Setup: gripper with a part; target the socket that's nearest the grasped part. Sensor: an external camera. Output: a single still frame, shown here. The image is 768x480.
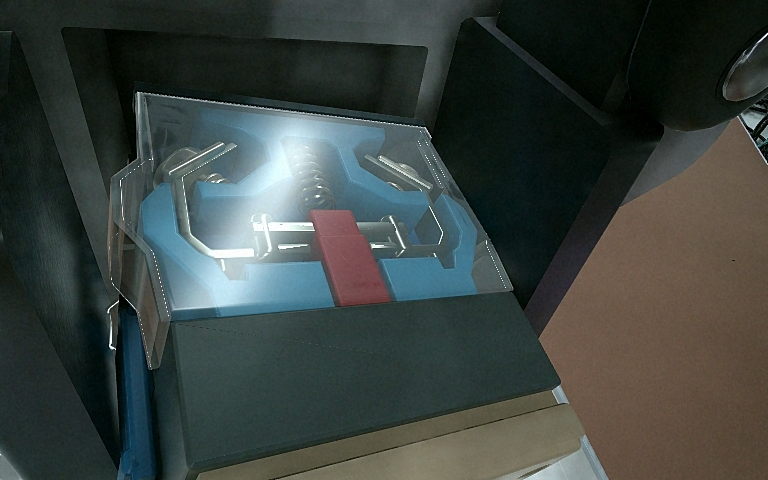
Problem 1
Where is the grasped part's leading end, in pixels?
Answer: [265, 184]

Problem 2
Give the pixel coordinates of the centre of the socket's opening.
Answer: [262, 153]

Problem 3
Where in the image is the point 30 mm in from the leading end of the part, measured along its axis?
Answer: [329, 412]

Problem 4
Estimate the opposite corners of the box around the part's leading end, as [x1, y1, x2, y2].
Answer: [118, 72, 418, 254]

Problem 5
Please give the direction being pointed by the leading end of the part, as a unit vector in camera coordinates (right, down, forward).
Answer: [-0.33, -0.79, 0.52]

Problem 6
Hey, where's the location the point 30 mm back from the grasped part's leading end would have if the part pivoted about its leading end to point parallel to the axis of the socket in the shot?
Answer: [286, 400]

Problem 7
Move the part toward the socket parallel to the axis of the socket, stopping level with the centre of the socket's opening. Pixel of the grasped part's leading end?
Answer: [262, 156]

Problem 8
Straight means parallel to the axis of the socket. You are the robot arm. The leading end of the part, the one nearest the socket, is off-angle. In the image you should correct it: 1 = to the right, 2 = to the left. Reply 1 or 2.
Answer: 1

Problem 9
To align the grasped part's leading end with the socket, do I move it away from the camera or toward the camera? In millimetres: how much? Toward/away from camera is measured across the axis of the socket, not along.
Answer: Toward, 0.5 mm

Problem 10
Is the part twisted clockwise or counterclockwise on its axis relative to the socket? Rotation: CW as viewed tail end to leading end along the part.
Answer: Clockwise

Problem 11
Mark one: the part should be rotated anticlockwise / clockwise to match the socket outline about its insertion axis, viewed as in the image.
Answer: anticlockwise

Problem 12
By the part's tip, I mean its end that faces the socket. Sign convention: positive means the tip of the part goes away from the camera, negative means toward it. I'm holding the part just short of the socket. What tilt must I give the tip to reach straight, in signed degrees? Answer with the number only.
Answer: 10

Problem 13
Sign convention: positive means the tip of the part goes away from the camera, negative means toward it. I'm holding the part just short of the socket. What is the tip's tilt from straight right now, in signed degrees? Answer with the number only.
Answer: -10

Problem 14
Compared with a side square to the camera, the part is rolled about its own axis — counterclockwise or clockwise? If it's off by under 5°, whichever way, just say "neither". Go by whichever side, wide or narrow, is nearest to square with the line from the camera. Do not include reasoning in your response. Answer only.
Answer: Clockwise

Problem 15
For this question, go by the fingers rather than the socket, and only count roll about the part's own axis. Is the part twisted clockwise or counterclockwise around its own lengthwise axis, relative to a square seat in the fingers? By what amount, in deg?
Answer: Clockwise, 13°
